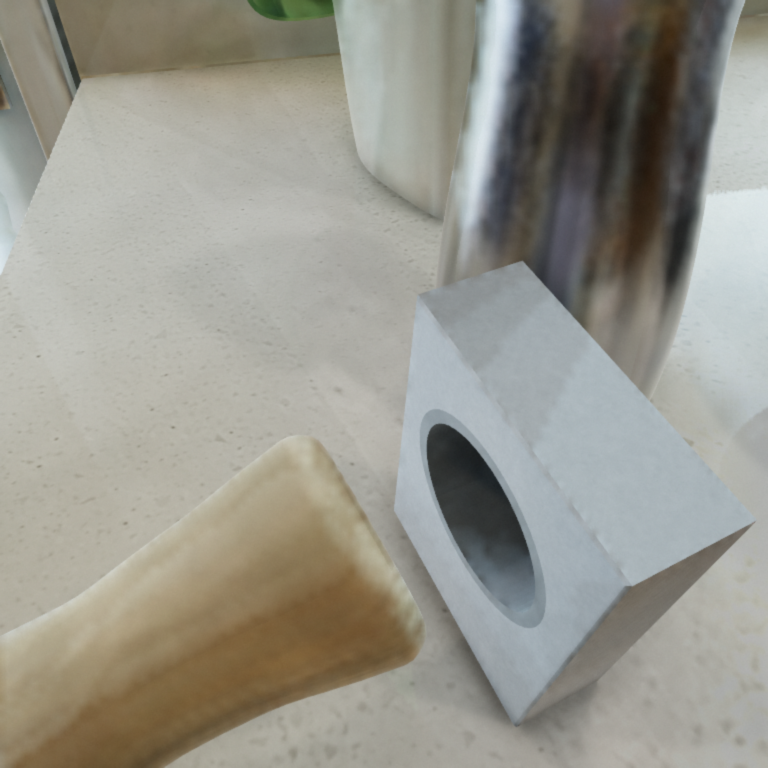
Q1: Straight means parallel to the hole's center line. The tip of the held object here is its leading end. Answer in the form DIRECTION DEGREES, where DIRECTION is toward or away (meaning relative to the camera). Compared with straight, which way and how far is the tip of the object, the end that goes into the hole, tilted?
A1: toward 11.3

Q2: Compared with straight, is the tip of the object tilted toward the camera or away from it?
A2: The tip is tilted 11.3° toward the camera.

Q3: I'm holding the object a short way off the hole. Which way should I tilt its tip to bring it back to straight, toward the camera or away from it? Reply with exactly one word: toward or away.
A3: away

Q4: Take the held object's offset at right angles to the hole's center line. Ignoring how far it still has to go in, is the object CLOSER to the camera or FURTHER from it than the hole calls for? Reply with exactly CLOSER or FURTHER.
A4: CLOSER

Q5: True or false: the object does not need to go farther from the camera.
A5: False

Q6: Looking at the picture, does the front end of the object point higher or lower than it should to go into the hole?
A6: higher

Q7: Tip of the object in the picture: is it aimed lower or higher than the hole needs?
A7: higher

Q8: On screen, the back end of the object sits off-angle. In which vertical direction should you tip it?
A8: Up

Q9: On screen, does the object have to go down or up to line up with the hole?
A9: Down

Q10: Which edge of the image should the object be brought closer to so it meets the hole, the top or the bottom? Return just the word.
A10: bottom
